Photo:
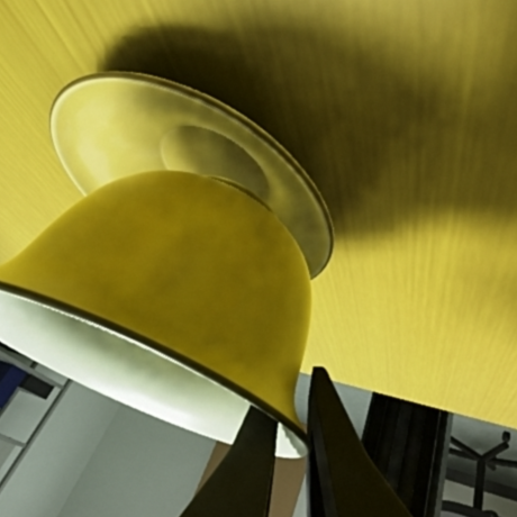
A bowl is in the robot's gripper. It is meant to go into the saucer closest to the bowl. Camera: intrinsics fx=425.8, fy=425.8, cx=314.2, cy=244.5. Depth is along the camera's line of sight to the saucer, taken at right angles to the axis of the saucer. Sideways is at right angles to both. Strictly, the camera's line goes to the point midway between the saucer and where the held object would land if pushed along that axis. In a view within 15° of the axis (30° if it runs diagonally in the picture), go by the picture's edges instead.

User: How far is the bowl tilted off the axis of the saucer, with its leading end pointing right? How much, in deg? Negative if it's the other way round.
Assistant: 0
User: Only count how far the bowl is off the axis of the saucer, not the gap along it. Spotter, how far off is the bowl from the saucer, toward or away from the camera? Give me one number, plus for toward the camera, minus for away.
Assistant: +11.1 mm
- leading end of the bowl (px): (231, 213)
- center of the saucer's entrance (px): (192, 209)
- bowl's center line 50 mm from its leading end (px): (147, 363)
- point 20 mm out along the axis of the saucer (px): (161, 257)
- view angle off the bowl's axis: 59 degrees
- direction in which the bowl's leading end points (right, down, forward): [0.31, -0.79, 0.53]
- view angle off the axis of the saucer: 60 degrees
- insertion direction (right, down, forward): [0.31, -0.78, 0.54]
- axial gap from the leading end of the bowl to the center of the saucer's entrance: 0.8 mm
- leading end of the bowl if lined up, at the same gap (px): (191, 210)
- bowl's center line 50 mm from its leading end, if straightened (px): (147, 362)
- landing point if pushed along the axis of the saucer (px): (232, 211)
